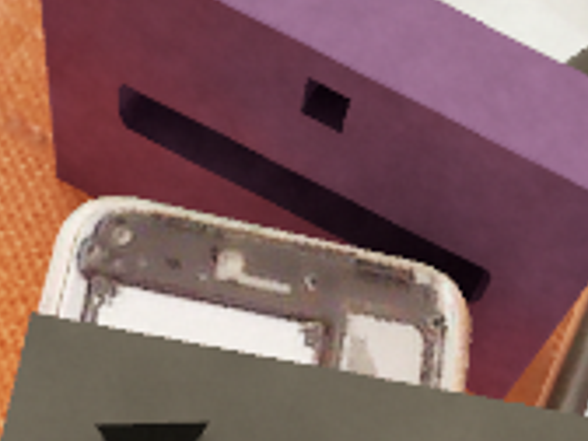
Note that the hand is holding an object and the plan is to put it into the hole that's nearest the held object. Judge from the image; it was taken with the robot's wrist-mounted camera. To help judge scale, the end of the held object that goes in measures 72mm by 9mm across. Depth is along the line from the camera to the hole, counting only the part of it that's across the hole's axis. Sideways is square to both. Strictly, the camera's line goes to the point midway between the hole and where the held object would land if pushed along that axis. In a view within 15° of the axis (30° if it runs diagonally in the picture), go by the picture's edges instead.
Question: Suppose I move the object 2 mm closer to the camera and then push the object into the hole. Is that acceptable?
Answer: No. Tilt the object's rear end 18 deg left, pivoting on its leading end. Then make that move, and slide it straight in.
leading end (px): (275, 240)
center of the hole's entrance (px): (301, 197)
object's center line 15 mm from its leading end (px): (263, 314)
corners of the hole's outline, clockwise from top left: (118, 81), (495, 274), (475, 307), (118, 124)
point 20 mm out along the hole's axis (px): (251, 278)
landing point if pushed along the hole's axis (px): (298, 204)
